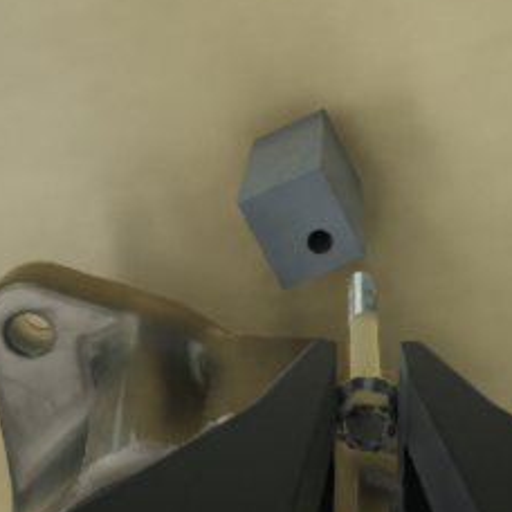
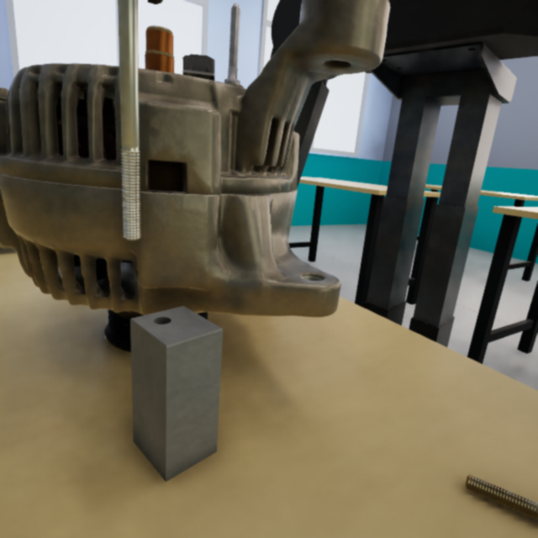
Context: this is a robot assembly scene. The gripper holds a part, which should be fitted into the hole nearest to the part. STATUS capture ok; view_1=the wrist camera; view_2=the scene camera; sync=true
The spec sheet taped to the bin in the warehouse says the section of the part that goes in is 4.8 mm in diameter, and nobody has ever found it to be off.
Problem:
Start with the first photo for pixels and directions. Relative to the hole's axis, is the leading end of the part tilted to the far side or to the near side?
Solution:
Far side
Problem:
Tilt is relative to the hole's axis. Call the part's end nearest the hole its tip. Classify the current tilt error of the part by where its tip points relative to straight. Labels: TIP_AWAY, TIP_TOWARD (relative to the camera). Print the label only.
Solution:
TIP_AWAY
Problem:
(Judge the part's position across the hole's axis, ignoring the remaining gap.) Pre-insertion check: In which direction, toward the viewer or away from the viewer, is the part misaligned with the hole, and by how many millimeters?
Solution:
Toward the viewer, 2.7 mm
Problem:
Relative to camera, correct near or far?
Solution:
Far
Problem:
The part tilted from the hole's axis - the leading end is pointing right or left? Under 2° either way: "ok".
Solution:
ok
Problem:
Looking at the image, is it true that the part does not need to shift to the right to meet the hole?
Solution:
Yes
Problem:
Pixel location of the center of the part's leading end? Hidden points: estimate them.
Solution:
[362, 282]
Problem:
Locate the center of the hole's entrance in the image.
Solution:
[320, 241]
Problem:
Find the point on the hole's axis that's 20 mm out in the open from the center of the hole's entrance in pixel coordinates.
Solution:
[317, 279]
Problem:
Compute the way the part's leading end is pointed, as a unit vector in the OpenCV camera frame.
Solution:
[-0.01, -0.21, 0.98]
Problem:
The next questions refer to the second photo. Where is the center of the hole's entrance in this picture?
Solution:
[162, 320]
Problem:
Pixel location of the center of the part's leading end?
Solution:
[132, 238]
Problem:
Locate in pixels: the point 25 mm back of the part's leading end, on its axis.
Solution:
[130, 147]
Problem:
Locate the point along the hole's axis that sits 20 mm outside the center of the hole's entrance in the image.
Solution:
[162, 260]
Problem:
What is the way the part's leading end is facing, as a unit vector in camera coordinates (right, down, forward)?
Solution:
[-0.12, 0.92, 0.38]
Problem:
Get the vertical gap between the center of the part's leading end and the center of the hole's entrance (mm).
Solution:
27.1
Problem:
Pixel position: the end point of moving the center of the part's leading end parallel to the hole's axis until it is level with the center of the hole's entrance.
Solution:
[134, 325]
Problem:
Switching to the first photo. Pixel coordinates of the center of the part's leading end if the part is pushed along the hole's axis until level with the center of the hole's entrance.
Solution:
[360, 230]
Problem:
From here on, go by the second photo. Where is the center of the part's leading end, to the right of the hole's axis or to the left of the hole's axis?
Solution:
Left
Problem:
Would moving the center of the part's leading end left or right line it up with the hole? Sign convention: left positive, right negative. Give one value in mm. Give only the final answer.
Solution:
-8.4
